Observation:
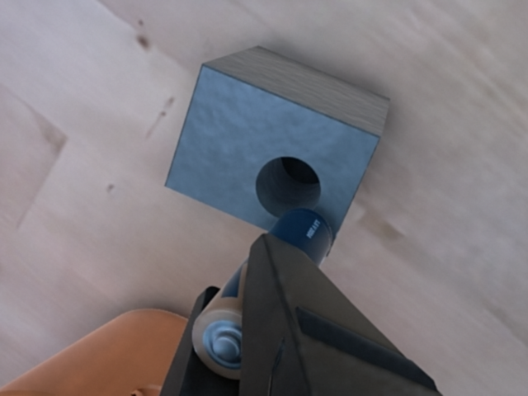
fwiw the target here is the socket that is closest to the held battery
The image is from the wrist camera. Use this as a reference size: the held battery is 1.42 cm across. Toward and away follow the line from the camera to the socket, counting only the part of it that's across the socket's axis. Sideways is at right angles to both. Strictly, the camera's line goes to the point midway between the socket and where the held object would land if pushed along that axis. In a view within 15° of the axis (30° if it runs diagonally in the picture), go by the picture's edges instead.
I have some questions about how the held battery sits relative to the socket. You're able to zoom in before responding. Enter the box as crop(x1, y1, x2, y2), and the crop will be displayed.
crop(230, 110, 450, 330)
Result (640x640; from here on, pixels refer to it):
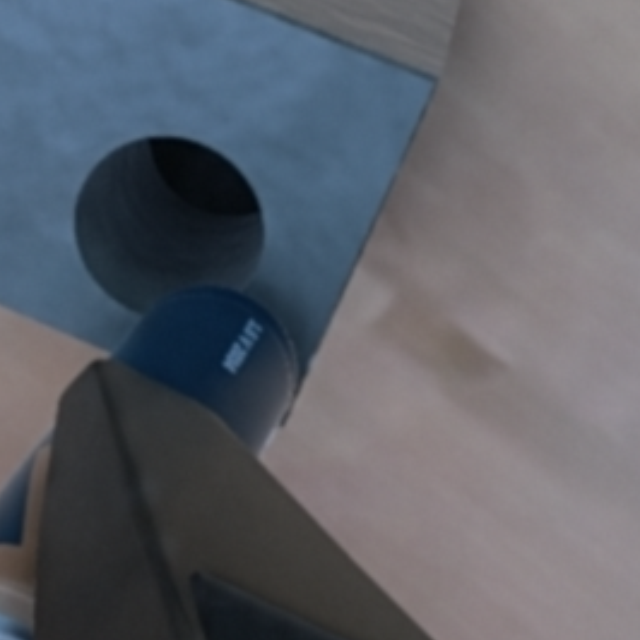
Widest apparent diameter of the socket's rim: 194 px
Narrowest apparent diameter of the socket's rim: 180 px
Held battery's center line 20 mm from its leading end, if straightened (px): (167, 462)
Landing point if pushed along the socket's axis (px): (218, 355)
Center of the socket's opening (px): (168, 229)
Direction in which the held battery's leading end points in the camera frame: [0.32, -0.33, 0.89]
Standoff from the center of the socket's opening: 1.3 mm
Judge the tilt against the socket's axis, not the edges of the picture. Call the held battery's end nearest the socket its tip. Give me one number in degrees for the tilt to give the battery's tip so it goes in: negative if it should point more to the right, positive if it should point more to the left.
+4°
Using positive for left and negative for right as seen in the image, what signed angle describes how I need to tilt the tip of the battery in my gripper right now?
4°
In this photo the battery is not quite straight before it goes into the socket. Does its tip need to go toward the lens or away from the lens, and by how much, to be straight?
Away from the lens, 4°
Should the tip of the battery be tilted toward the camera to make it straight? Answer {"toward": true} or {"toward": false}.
{"toward": false}
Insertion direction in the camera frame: [0.23, -0.31, 0.92]
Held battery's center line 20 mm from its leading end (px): (143, 466)
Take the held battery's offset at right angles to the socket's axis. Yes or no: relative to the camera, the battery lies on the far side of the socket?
Yes
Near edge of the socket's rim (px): (212, 148)
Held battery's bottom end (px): (215, 361)
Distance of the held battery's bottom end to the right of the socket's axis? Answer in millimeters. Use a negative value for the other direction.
8.7
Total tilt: 5 degrees
